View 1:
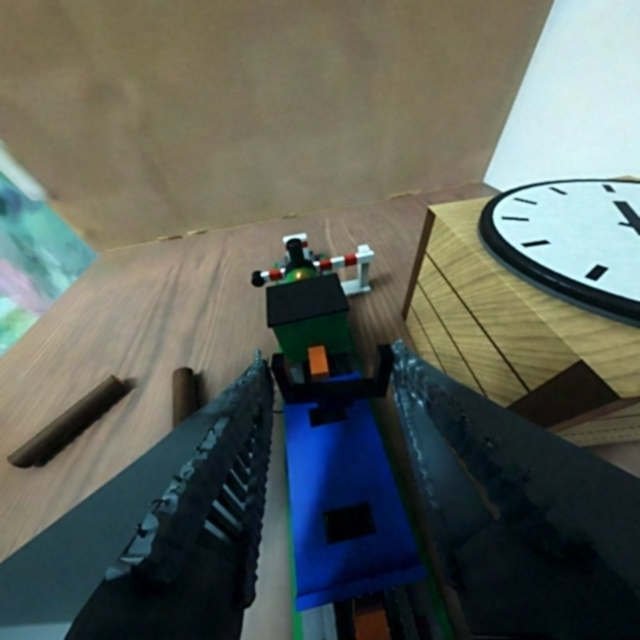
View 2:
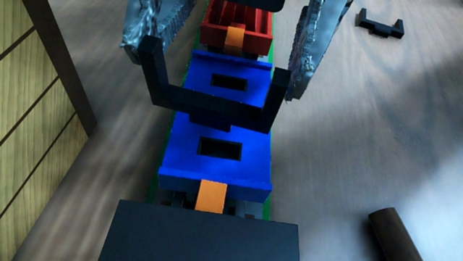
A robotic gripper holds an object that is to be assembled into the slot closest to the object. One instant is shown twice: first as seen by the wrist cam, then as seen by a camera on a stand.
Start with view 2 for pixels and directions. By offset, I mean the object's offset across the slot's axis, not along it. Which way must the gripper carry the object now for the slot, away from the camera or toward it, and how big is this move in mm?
Toward the camera, 1.1 mm.
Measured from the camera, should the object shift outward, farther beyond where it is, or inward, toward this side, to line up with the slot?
Inward
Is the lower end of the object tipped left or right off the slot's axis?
Right
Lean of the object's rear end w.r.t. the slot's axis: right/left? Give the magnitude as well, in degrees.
Left, 2°
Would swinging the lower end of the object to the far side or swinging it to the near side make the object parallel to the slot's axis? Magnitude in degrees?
Near side, 8°
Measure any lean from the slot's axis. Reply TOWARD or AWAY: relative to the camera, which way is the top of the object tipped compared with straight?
TOWARD
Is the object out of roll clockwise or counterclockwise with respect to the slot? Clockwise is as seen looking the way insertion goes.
Clockwise
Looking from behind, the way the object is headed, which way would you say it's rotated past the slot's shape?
Clockwise.
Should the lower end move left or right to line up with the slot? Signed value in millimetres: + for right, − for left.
+6.4
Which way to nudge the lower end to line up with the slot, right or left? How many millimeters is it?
Right, 6.4 mm
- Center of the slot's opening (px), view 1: [327, 414]
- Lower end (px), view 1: [335, 402]
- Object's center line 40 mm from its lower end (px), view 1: [331, 359]
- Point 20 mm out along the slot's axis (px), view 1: [324, 403]
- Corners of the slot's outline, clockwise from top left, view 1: [309, 410], [341, 403], [345, 418], [312, 426]
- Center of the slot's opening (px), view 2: [219, 148]
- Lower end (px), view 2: [211, 122]
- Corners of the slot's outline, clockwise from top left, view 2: [201, 138], [240, 144], [239, 159], [198, 153]
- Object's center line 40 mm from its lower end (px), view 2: [214, 65]
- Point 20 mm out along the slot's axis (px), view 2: [224, 126]
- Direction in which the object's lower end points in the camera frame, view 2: [-0.09, 0.48, 0.87]
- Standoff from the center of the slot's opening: 19.7 mm
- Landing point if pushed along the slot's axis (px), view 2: [208, 144]
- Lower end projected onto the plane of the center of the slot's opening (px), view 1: [337, 413]
